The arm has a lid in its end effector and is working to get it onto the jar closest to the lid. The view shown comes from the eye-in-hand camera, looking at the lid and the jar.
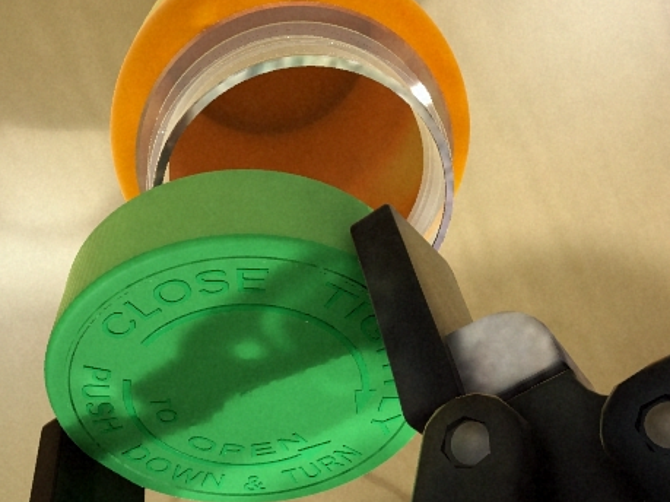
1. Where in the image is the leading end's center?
(246, 321)

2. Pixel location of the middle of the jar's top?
(305, 209)

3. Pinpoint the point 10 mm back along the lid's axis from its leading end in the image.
(246, 358)

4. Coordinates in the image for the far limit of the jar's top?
(316, 335)

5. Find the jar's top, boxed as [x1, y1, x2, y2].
[150, 54, 454, 335]

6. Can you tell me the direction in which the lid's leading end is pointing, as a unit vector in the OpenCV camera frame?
[-0.04, -0.60, 0.80]

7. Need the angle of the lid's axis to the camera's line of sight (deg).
44

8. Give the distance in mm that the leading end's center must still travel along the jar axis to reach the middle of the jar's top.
11.5 mm

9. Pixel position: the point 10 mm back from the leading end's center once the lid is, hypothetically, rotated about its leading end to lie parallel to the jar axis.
(247, 351)

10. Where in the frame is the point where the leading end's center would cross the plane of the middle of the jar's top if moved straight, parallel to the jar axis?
(245, 291)

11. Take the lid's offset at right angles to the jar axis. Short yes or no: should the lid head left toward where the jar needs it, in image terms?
No

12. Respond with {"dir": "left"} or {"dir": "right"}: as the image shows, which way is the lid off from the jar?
{"dir": "left"}

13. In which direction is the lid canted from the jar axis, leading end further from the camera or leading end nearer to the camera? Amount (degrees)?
10 degrees nearer

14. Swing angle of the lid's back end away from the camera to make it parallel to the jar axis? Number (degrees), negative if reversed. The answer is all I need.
-10

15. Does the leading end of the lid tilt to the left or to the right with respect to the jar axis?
Right

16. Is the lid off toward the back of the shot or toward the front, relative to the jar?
Toward the back

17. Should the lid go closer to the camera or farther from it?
Closer
